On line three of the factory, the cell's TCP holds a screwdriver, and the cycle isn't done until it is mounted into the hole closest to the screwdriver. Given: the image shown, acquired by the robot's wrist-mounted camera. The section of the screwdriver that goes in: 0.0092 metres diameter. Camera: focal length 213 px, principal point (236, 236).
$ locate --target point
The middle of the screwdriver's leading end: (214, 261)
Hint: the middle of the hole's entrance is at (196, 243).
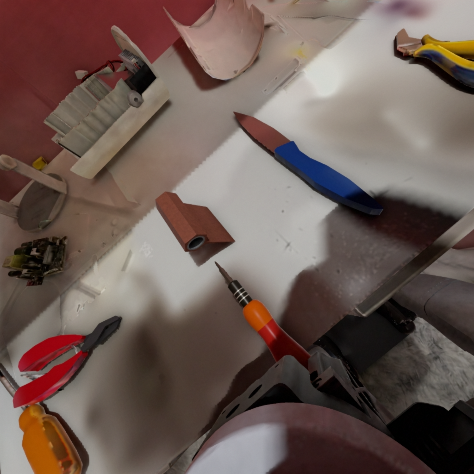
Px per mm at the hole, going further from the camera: 0.6
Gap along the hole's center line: 20.8 mm
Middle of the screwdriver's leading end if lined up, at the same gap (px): (209, 262)
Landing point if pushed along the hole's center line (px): (201, 243)
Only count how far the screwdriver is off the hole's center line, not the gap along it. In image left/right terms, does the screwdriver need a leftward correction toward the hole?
Yes
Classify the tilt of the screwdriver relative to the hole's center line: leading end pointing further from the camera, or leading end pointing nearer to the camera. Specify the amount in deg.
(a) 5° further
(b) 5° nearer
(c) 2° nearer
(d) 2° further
b
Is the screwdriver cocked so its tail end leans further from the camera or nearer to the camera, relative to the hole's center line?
Further
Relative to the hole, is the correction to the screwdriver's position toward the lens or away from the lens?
Toward the lens
